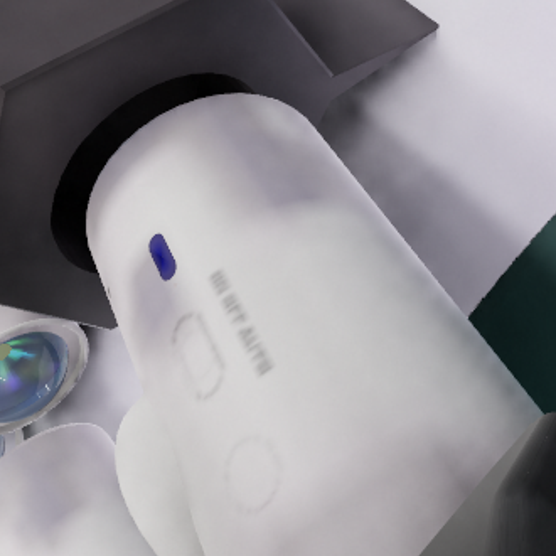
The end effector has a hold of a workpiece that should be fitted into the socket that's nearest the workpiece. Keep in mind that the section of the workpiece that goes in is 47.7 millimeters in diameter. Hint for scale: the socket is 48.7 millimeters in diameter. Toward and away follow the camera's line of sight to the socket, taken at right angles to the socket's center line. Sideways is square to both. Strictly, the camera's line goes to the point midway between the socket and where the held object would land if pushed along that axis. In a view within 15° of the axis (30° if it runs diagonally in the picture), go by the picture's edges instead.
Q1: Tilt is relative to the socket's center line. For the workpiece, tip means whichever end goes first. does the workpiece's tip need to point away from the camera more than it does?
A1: no

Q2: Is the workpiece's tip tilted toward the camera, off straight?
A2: No.

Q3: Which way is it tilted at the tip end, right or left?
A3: right

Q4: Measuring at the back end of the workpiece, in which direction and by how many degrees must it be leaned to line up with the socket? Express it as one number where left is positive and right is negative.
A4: -8.4°

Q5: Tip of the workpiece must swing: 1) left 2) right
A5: 1

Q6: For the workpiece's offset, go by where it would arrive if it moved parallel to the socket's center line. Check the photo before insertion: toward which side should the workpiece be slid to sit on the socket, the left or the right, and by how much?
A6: The left, 4 mm
